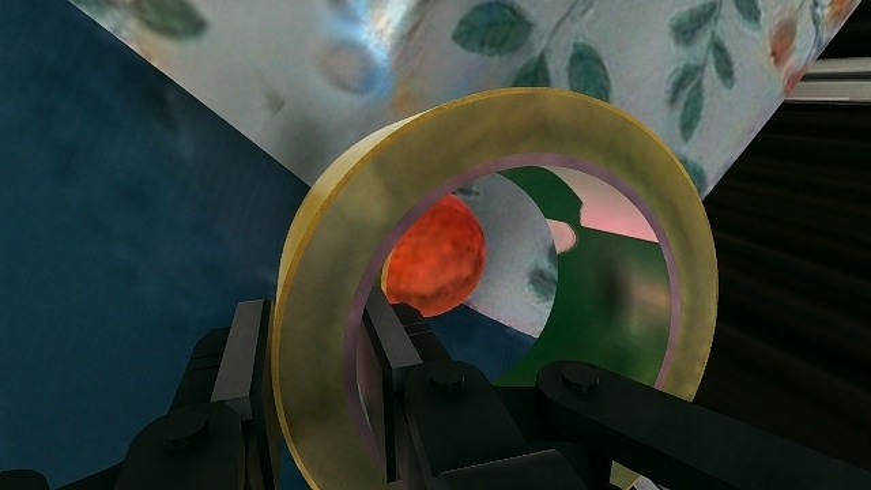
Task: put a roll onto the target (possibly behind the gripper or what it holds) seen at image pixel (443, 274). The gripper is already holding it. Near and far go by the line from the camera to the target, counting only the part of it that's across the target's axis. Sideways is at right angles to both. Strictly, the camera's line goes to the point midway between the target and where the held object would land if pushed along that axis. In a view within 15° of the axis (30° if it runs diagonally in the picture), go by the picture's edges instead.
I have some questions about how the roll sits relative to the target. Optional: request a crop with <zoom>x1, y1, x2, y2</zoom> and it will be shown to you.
<zoom>180, 10, 660, 490</zoom>
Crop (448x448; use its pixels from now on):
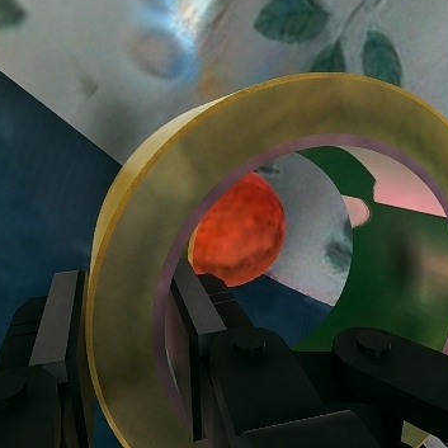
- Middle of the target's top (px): (245, 247)
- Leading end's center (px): (256, 257)
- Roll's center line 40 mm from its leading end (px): (313, 300)
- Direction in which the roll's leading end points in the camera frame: [-0.31, -0.17, 0.94]
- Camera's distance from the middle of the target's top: 14.6 cm
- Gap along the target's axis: 10 mm
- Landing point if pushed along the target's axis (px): (246, 246)
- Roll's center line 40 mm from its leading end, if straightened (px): (315, 321)
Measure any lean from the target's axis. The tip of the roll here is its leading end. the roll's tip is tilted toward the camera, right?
no
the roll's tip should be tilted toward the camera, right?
yes
